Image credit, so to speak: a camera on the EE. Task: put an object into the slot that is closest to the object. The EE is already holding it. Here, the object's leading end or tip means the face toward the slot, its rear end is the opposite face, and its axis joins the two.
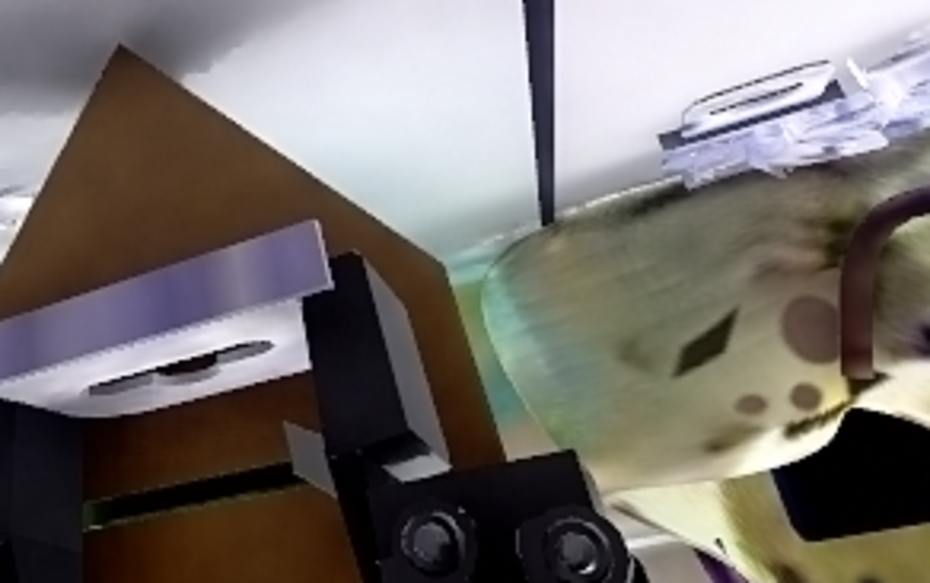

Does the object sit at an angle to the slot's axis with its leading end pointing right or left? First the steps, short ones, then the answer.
Leading end at [223, 386]
30 mm back along its center line: [98, 332]
If it were straight, that would be at [169, 370]
The difference has a component of 75.2 px left
At about 9.47 px/mm, that's 75.2 / 9.47 = 7.9 mm
Its rear end leans asin(7.9 / 30) = 15° that way, so its leading end points right
Answer: right

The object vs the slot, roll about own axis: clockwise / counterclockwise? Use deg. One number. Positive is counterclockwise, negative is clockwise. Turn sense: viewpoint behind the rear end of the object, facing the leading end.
-1

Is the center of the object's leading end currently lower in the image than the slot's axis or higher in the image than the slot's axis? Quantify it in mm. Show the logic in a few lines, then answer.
Leading end at [223, 386], slot at [208, 491]
Gap along the axis ≈ 17.9 mm
Pushed straight in, it lands at [244, 392]
Its miss has a component of 99.3 px up in the image
Scale that way ≈ 7.11 px/mm
Offset = 99.3 / 7.11 = 14.0 mm
Answer: higher, 14.0 mm

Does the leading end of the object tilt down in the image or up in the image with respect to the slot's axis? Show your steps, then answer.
Leading end at [223, 386]
30 mm back along its center line: [98, 332]
If it were straight, that would be at [169, 370]
The difference has a component of 40.9 px up in the image
At about 10.07 px/mm, that's 40.9 / 10.07 = 4.1 mm
Its rear end leans asin(4.1 / 30) = 8° that way, so its leading end points down in the image
Answer: down
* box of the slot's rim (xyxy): [72, 449, 354, 531]
